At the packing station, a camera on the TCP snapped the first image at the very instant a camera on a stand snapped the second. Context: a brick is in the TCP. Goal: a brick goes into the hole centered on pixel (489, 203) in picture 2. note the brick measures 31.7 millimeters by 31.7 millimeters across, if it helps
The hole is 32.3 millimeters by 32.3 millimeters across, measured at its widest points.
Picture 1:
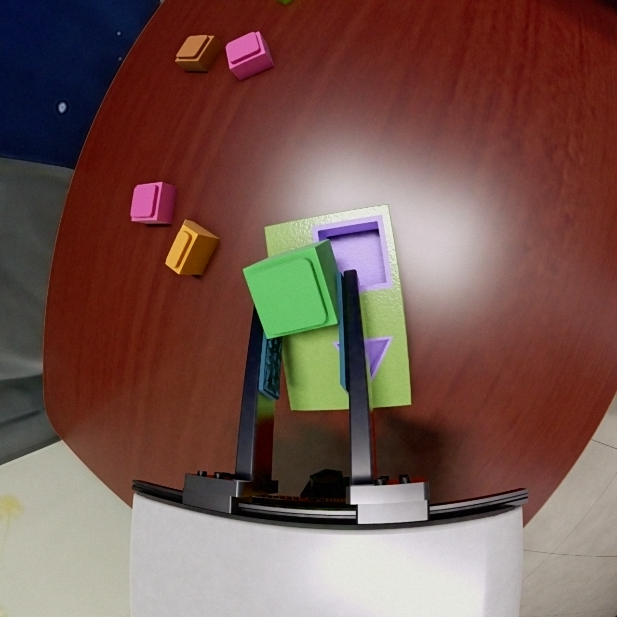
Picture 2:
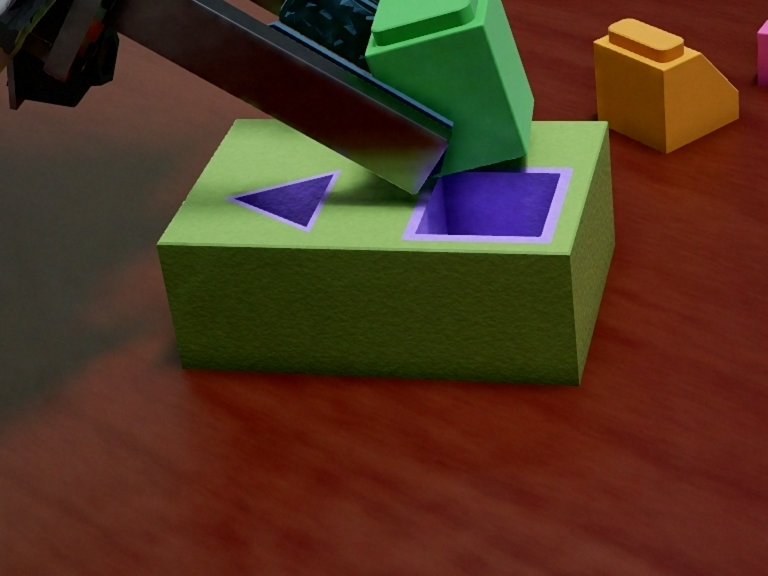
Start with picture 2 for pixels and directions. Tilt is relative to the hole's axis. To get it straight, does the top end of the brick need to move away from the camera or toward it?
Toward
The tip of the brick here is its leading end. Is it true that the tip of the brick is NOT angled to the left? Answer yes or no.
yes
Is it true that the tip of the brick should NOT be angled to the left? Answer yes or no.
no
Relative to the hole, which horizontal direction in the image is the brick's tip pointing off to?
Right
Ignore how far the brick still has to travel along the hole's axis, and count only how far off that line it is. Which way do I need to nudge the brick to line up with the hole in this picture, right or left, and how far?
Right, 2 mm
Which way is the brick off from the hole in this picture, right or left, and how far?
Left, 2 mm
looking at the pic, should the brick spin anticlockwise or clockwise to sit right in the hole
clockwise
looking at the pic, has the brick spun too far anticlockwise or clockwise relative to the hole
anticlockwise
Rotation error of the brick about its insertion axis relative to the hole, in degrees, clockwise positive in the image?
-6.5
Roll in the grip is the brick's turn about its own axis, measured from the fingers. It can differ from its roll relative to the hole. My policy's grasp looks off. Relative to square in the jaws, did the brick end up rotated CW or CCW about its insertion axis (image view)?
CCW
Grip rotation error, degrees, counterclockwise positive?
+6.2°
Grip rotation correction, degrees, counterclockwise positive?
-6.2°
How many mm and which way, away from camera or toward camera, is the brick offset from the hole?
24 mm away from the camera.
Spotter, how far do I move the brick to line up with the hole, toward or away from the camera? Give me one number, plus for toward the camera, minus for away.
+24 mm
